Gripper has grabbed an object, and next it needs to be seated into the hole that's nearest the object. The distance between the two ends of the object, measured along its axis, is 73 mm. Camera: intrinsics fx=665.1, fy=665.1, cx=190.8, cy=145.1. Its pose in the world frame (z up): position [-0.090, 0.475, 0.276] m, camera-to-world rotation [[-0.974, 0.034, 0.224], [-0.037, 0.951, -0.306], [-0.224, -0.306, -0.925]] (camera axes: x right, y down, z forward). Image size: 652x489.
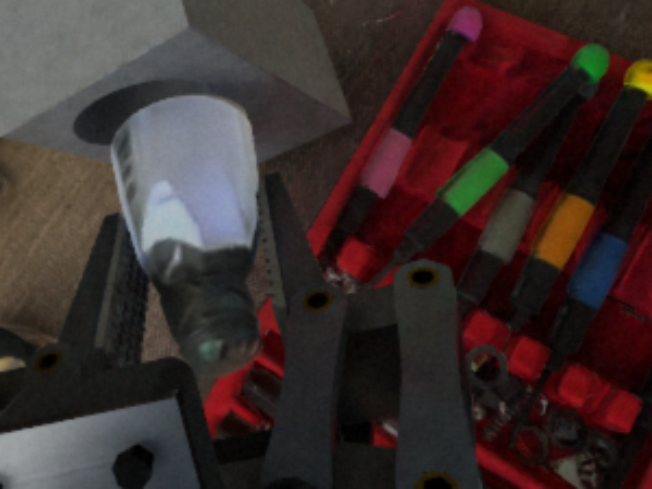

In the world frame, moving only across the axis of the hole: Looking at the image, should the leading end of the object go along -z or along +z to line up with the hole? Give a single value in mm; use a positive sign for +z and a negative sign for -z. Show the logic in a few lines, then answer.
Move right ≈ -9.6 mm, along [-0.95, -0.27, -0.18]
Move farther from the camera ≈ 0.2 mm, along [0.17, 0.05, -0.98]
z: -9.6 × -0.18 + 0.2 × -0.98 = 1.5 mm
Answer: 1.5

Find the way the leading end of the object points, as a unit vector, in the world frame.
[0.25, -0.96, -0.14]

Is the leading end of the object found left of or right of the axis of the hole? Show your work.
Leading end at (178, 129), hole at (142, 114)
Gap along the axis ≈ 7.7 mm
Pushed straight in, it lands at (172, 106)
Its miss has a component of 31.1 px right
Scale that way ≈ 3.23 px/mm
Offset = 31.1 / 3.23 = 9.6 mm
Answer: right

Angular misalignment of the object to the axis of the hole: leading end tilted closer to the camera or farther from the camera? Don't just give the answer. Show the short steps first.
If it were straight, the object would be seen about 67° from end-on
It's seen about 60° from end-on
Its back end leans 67 - 60 = 7° closer to the camera, so its leading end points farther from the camera
Answer: farther

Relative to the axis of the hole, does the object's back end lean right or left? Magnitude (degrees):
left, 3°

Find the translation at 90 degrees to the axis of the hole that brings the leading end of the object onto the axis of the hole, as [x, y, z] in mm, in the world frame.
[9.1, 2.6, 1.5]

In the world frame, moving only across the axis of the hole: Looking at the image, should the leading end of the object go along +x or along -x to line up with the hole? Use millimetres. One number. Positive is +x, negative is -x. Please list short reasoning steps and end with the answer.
Move right ≈ -9.6 mm, along [-0.95, -0.27, -0.18]
Move farther from the camera ≈ 0.2 mm, along [0.17, 0.05, -0.98]
x: -9.6 × -0.95 + 0.2 × 0.17 = 9.2 mm
Answer: 9.2
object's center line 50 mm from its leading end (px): (209, 286)
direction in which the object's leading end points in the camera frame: [-0.18, -0.86, 0.48]
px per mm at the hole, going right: 3.2
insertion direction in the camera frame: [-0.23, -0.90, 0.36]
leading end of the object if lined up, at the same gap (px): (147, 137)
